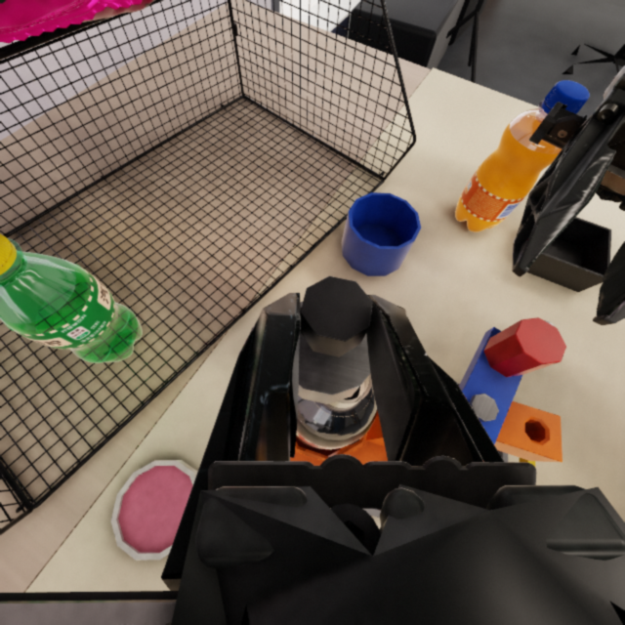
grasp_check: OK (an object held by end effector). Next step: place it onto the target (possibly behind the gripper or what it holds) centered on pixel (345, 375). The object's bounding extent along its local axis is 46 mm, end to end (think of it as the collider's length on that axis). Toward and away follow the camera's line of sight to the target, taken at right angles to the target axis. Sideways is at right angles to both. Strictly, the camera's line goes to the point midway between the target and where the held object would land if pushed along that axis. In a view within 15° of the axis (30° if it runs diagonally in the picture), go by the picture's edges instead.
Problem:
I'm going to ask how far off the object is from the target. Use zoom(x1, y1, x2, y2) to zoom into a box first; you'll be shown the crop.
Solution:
zoom(250, 280, 410, 440)
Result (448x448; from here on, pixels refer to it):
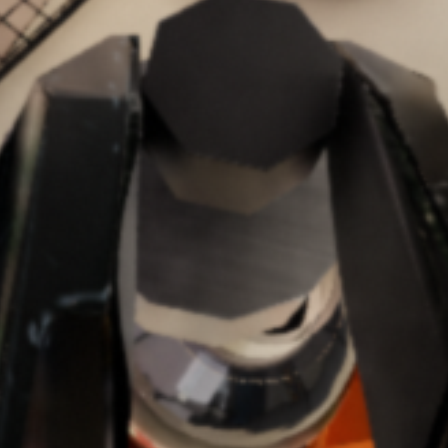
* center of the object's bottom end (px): (207, 214)
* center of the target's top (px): (268, 266)
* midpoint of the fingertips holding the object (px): (227, 58)
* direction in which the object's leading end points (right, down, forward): [-0.05, 0.44, 0.89]
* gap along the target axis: 11.6 mm
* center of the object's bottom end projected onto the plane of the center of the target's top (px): (200, 234)
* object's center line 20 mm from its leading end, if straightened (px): (220, 170)
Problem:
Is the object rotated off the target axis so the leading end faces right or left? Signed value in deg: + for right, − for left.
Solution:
1
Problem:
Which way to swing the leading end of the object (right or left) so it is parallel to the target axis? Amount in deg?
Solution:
1 deg left
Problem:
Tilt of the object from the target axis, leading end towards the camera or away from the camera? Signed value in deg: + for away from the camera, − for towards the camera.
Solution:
-1
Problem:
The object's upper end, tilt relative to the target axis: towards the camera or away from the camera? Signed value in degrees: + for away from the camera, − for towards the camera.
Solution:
1
